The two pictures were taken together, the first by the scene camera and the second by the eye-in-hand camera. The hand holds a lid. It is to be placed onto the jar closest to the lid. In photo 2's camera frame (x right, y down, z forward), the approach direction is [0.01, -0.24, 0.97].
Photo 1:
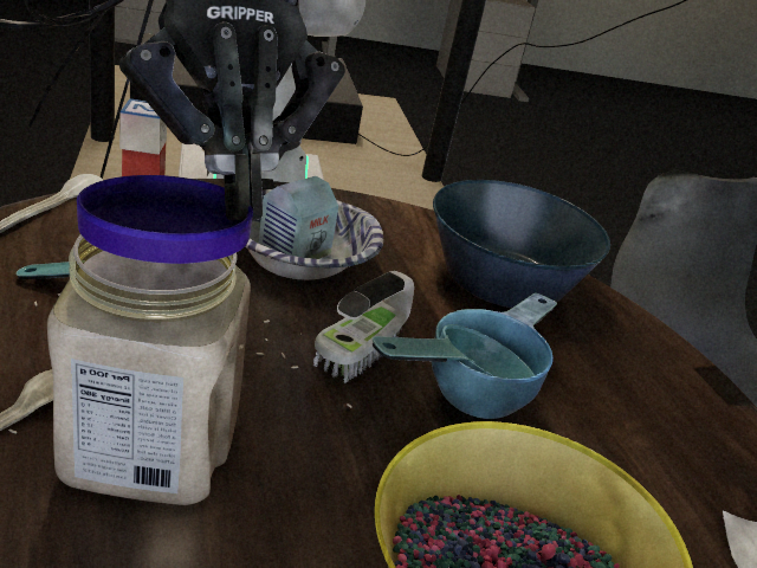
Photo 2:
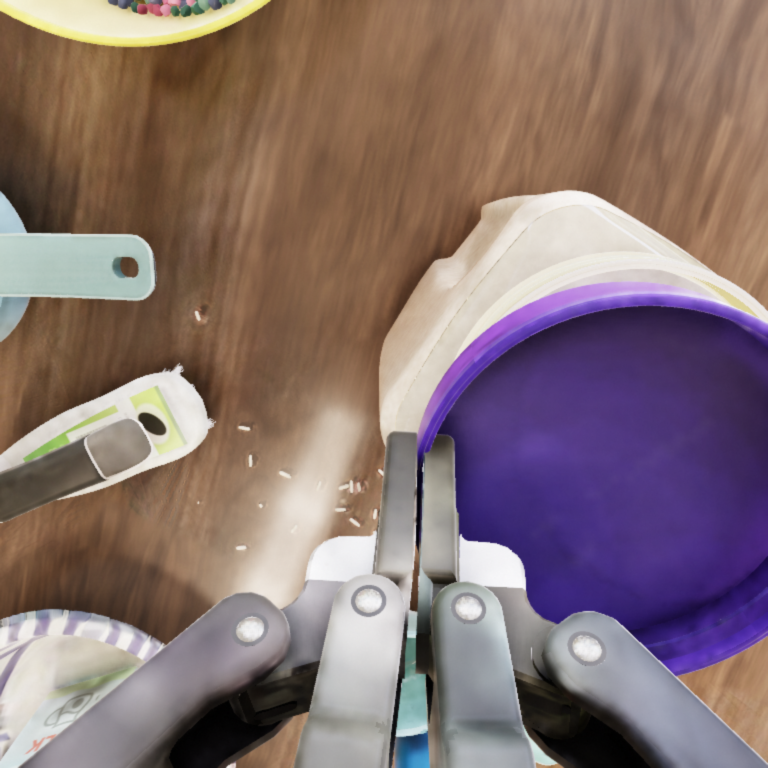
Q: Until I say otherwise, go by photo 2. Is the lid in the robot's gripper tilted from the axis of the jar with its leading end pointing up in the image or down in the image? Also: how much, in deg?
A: Up, 6.3 degrees
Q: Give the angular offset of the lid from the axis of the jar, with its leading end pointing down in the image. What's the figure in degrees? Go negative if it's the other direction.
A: -6.3
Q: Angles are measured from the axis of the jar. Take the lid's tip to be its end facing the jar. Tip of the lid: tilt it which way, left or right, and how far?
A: 2.3° to the left
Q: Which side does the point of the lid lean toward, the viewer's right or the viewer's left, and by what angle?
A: The viewer's right, 2.3°
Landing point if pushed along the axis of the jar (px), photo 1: [165, 242]
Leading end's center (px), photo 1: [166, 230]
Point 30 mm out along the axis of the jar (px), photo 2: [679, 489]
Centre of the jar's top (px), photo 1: [157, 248]
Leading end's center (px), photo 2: [608, 473]
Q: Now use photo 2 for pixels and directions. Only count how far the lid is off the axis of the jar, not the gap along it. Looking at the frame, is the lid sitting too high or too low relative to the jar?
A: Too low
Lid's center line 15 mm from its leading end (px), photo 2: [627, 506]
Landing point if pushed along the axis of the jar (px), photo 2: [598, 462]
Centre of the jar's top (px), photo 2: [627, 441]
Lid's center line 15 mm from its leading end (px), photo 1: [167, 205]
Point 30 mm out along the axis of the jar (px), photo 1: [159, 200]
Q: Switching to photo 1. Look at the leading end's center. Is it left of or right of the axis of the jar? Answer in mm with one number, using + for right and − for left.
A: 4
